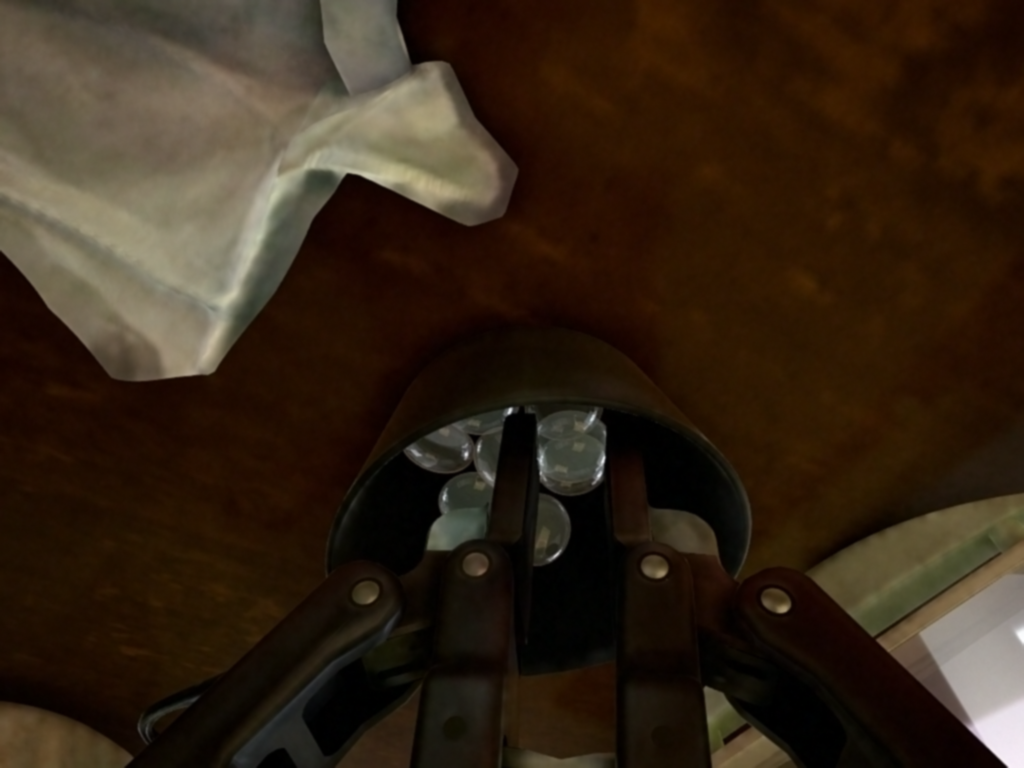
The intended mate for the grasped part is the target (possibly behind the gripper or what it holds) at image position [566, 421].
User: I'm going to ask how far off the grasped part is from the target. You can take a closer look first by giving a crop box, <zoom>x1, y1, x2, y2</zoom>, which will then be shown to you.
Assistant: <zoom>510, 380, 640, 510</zoom>
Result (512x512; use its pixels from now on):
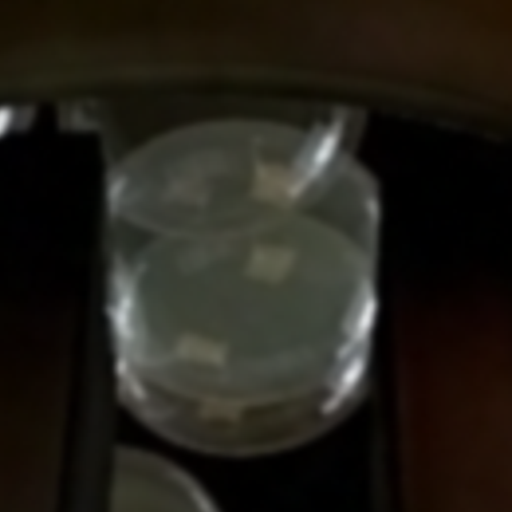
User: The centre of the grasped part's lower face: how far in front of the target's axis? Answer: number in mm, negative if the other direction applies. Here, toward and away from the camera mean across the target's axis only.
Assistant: -0.5
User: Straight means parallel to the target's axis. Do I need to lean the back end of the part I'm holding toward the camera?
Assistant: No.
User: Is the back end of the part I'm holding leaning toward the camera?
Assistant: Yes.
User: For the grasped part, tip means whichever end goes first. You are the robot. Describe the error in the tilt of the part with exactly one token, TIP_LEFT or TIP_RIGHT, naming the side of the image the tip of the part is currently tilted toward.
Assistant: TIP_RIGHT
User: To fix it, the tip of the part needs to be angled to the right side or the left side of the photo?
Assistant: It needs to be angled to the left side.
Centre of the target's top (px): [223, 163]
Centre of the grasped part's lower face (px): [241, 226]
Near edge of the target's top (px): [209, 89]
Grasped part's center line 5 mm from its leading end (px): [239, 282]
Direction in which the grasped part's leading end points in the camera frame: [0.09, -0.58, 0.81]
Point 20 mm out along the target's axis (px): [264, 396]
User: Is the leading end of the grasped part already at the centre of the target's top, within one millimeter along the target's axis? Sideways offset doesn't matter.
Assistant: No
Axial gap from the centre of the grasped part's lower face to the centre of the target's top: 5.3 mm
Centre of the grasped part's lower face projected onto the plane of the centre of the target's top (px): [230, 169]
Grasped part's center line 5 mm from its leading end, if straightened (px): [251, 283]
